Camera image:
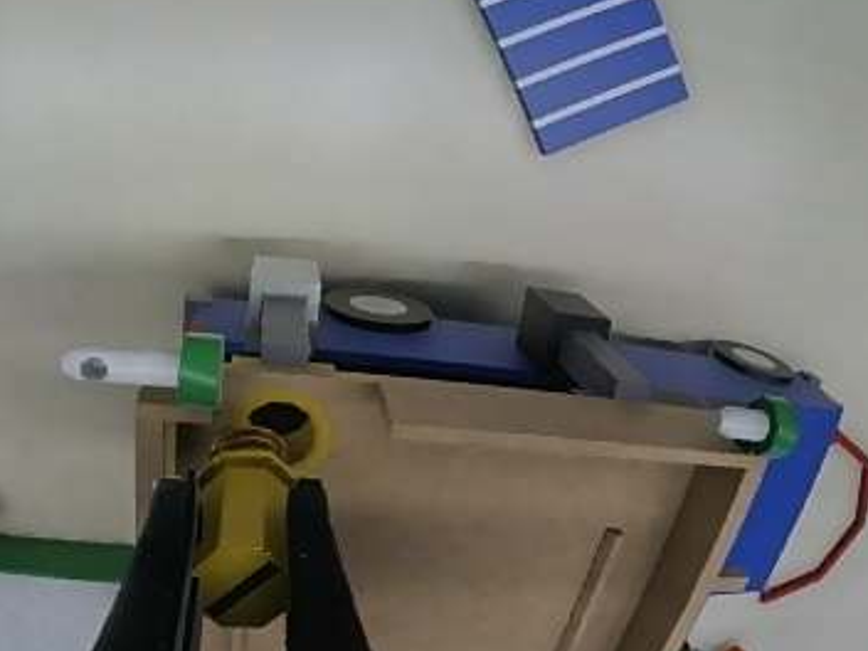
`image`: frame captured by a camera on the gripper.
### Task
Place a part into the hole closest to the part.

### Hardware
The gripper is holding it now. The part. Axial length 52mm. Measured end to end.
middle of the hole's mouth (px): (278, 437)
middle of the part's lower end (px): (249, 450)
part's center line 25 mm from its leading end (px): (246, 507)
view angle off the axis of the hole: 28°
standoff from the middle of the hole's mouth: 14.6 mm
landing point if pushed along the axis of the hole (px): (251, 423)
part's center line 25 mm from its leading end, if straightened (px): (245, 508)
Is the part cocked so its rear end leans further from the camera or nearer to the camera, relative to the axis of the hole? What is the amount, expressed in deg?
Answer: 0°
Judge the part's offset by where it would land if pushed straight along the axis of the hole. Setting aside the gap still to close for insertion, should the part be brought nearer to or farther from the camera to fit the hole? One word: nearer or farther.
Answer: farther
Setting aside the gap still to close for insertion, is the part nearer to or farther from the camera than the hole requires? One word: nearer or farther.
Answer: nearer
